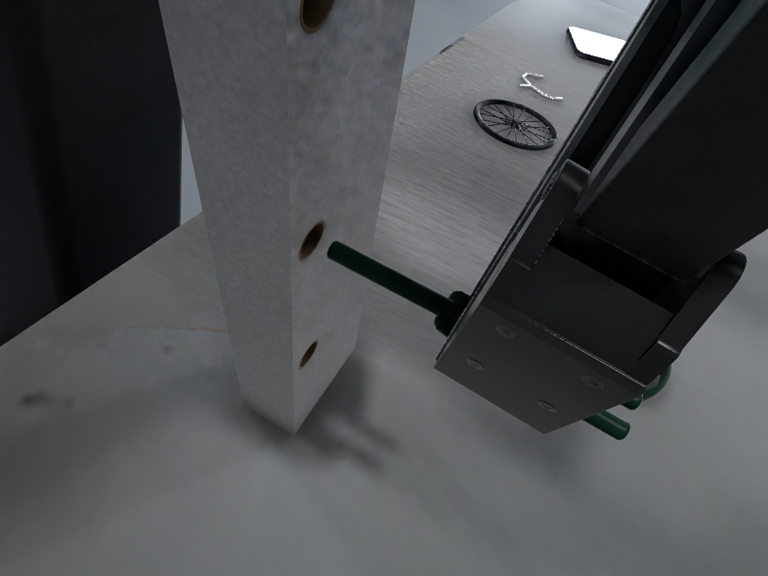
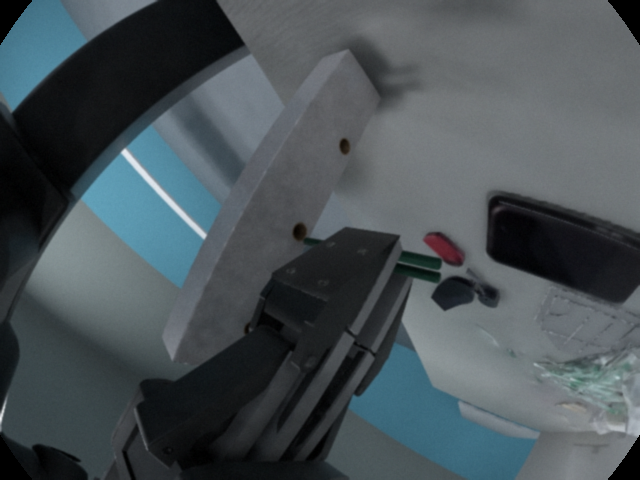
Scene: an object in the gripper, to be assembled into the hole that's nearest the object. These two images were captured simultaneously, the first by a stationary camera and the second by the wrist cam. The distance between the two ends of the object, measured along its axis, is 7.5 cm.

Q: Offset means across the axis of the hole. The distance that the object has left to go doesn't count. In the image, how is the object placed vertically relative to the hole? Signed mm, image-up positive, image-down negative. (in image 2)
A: -3.8 mm

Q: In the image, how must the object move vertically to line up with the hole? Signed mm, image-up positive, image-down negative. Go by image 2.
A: +3.8 mm

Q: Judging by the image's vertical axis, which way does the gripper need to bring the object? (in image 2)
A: Up

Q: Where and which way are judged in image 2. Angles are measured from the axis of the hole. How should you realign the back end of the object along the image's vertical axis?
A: Tilt it down
